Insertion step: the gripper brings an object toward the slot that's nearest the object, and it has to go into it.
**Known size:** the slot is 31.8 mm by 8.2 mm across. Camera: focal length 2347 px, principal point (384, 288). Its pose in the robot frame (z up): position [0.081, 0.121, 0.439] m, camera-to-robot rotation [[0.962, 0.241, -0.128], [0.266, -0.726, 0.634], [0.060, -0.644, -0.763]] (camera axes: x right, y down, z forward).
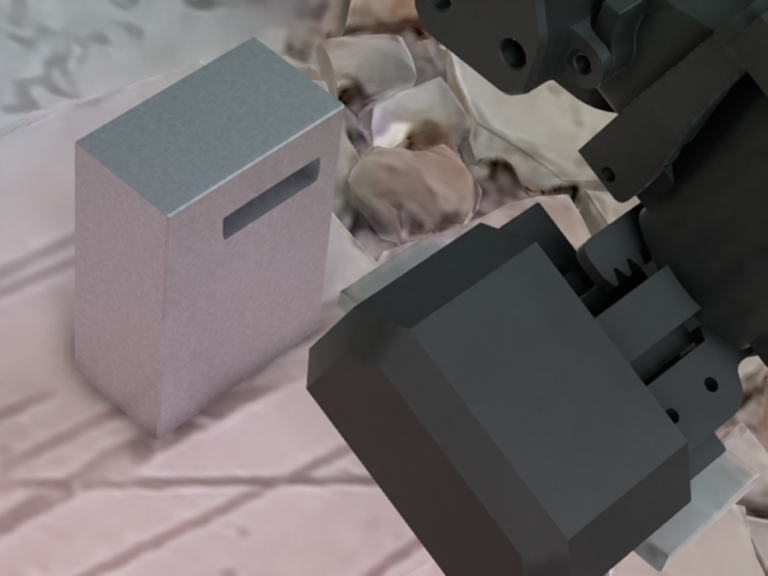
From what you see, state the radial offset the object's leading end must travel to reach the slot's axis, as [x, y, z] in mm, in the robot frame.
[-1.6, -2.9, -0.3]
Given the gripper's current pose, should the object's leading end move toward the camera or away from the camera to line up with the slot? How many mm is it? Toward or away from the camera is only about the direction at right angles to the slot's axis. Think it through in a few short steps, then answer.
Leading end at (383, 269), slot at (271, 198)
Gap along the axis ≈ 33.5 mm
Pushed straight in, it lands at (281, 190)
Its miss has a component of 3.1 px away from the camera
Scale that way ≈ 2.01 px/mm
Offset = 3.1 / 2.01 = 1.5 mm
So: toward, 1.5 mm
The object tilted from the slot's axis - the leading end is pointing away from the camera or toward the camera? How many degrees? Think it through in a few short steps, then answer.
Leading end at (383, 269)
50 mm back along its center line: (546, 396)
If it were straight, that would be at (544, 396)
The difference has a component of 1.5 px away from the camera
At about 1.55 px/mm, that's 1.5 / 1.55 = 1.0 mm
Its tail end leans asin(1.0 / 50) = 1° that way, so its leading end points toward the camera
So: toward, 1°
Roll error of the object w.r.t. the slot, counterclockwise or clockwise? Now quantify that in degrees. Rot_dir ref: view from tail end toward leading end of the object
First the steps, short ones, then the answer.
Across its leading end, its midline runs from (337, 300) to (427, 240)
Matched to the slot, that would run from (336, 303) to (428, 237)
So it's rolled about 3° clockwise
So: clockwise, 3°
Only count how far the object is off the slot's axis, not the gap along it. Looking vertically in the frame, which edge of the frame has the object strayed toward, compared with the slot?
The top edge
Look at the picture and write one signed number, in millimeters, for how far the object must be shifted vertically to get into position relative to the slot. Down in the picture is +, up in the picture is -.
+2.9 mm
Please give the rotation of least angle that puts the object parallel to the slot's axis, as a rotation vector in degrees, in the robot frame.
[0, -1, -1]
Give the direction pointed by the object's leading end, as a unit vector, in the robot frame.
[-0.88, 0.47, 0.01]
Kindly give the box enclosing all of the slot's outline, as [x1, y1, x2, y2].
[222, 157, 320, 237]
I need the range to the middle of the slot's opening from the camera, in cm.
55.2 cm
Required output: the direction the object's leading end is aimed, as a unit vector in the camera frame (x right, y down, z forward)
[-0.72, -0.56, 0.40]
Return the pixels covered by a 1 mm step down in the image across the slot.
4.3
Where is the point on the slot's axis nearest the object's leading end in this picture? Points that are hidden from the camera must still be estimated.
(373, 277)
